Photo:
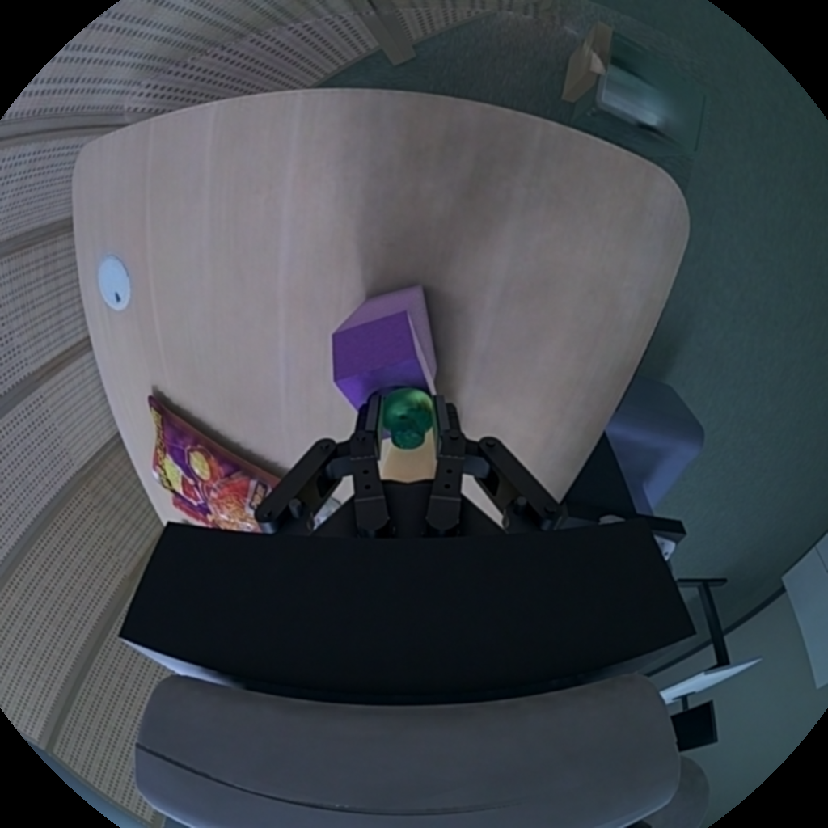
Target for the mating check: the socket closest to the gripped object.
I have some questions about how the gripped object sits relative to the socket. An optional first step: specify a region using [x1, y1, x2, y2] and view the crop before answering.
[320, 370, 460, 510]
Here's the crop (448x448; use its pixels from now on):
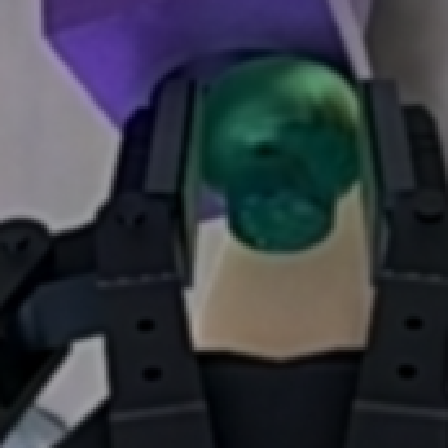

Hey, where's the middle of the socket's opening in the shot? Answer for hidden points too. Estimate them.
(231, 97)

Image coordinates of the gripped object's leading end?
(279, 110)

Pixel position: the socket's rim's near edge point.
(221, 50)

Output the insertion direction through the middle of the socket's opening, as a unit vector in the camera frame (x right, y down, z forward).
[-0.17, -0.85, 0.50]

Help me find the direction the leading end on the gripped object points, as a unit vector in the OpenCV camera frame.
[-0.03, -0.76, 0.65]

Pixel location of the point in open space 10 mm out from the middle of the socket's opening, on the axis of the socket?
(238, 139)

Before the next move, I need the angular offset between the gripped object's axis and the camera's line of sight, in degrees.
48.0

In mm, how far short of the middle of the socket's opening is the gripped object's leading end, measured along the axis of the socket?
4 mm

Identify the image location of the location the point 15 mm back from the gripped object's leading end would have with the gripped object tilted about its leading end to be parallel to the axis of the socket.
(291, 174)

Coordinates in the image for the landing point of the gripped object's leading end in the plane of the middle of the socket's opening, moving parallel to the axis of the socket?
(276, 91)

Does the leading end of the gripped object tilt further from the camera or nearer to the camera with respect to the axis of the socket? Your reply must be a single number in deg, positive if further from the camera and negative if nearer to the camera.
10.7

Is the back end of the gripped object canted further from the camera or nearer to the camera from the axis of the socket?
Nearer

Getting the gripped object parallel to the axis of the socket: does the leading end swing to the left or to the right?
Left

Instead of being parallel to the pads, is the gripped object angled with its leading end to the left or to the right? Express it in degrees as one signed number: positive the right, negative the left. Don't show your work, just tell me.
-0.6
